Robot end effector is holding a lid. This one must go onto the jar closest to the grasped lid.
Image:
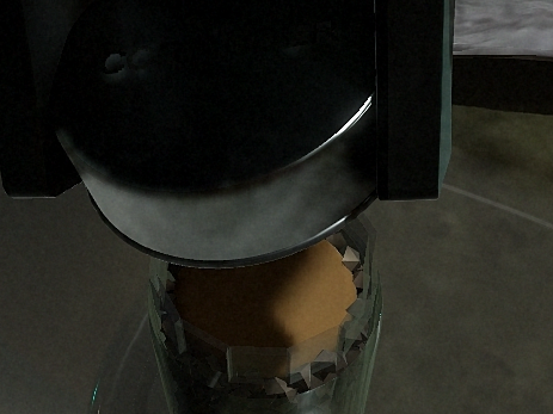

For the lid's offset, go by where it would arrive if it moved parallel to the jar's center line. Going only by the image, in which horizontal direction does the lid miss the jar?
Leftward

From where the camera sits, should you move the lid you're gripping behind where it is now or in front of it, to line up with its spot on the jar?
Behind

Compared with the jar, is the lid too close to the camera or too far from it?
Too close

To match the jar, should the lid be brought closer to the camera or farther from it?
Farther

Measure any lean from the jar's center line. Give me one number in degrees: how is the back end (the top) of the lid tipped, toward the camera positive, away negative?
-2°

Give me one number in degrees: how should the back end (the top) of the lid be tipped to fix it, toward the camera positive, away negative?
+2°

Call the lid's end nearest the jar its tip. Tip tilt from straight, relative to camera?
2° toward the camera.

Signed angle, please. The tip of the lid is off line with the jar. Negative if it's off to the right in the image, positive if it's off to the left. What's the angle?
-11°

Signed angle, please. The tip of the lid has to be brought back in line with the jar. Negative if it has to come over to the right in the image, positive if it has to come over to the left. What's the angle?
11°
